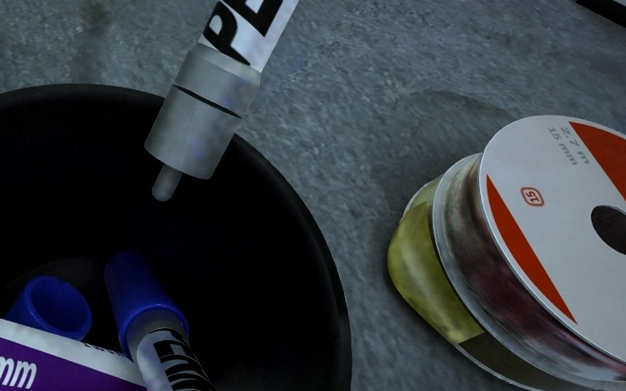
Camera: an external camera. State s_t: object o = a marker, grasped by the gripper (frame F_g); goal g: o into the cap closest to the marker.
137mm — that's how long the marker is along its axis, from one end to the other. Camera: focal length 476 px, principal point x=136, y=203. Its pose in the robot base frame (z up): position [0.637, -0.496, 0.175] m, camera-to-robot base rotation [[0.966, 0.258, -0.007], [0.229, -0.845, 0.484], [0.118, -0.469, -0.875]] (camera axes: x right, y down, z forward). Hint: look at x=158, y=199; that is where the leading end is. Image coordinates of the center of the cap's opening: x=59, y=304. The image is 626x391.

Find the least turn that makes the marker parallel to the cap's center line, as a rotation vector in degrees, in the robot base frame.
[6, 8, -9]
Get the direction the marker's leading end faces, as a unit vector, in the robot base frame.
[-0.18, -0.66, -0.73]
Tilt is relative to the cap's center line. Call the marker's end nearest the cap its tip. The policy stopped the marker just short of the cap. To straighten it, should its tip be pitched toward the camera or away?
Its tip should be pitched away from the camera.
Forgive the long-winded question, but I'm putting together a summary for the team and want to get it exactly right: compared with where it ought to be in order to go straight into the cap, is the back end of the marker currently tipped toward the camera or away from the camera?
Away
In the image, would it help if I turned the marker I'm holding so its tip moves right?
No
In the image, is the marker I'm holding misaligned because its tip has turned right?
Yes
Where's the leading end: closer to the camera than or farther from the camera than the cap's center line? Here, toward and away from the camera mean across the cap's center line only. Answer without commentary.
closer
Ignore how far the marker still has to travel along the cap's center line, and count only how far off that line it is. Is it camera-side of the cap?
Yes.
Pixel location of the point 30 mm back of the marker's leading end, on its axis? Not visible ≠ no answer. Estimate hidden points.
x=239, y=37
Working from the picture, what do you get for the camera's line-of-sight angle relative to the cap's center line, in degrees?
51 degrees
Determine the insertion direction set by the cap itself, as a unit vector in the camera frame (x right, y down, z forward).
[-0.57, 0.71, 0.40]
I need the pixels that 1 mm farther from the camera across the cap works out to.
3.0
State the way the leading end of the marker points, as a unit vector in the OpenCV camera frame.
[-0.41, 0.85, 0.31]
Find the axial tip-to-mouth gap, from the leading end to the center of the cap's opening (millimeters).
35.5 mm
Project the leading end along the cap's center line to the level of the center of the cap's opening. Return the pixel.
x=57, y=322
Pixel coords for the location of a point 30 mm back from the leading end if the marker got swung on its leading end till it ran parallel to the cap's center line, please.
x=274, y=58
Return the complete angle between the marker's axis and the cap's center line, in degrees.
13 degrees
